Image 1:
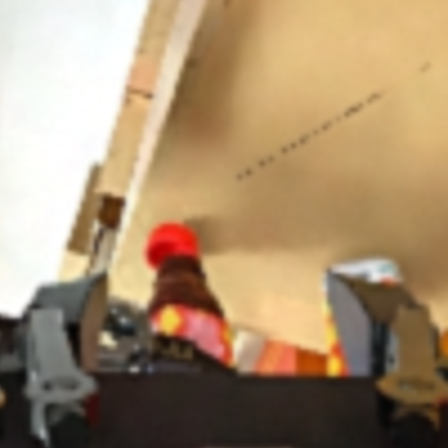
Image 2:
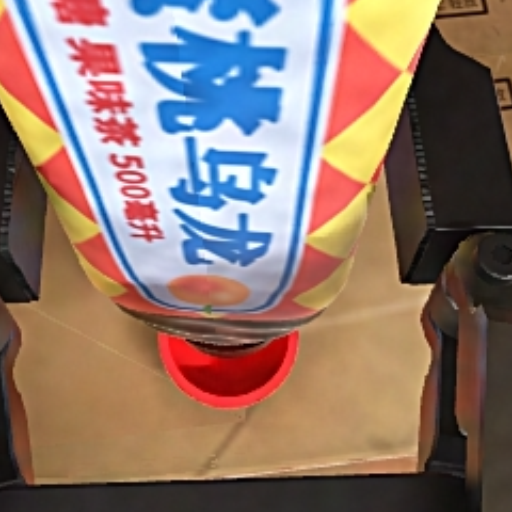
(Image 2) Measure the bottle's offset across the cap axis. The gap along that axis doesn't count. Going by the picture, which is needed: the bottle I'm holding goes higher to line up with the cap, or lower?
lower
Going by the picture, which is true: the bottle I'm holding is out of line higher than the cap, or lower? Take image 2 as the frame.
higher
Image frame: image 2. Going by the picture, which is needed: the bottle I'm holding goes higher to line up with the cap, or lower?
lower
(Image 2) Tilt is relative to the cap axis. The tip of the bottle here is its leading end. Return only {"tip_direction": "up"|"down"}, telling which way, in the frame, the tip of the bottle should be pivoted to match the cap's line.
{"tip_direction": "up"}
